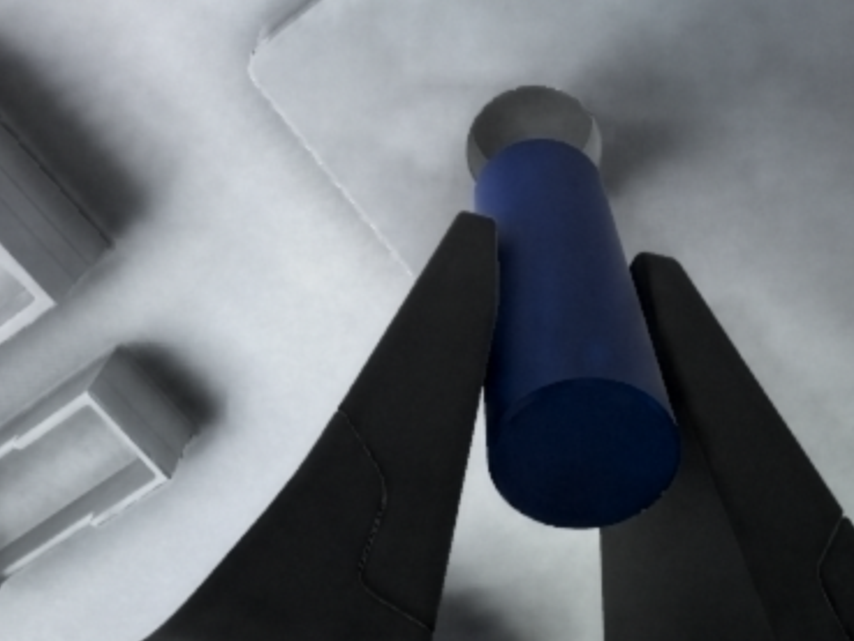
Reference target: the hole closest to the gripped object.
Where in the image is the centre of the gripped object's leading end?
[538, 196]
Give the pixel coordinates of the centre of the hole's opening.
[533, 150]
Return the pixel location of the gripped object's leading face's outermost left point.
[473, 202]
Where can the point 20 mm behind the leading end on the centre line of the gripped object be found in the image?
[552, 280]
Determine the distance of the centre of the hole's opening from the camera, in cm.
13.8 cm
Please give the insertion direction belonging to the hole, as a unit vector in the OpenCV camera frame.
[0.08, -0.36, 0.93]
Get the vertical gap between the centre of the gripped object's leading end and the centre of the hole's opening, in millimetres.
6.1
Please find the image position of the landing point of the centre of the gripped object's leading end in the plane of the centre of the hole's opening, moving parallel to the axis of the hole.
[537, 180]
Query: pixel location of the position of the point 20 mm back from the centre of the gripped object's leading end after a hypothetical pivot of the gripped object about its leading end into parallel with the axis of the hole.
[543, 263]
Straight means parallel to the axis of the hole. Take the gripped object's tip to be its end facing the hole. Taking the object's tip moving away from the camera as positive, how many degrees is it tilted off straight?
-6°
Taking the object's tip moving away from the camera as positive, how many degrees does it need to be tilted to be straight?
6°
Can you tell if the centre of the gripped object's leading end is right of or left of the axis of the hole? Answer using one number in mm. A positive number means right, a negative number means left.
0.2
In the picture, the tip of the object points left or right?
left
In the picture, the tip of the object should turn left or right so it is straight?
right
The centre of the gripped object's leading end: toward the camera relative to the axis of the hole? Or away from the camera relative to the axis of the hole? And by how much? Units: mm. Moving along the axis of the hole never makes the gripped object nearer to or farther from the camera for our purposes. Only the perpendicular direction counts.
4.0 mm away
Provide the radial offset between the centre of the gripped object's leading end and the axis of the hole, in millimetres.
4.0
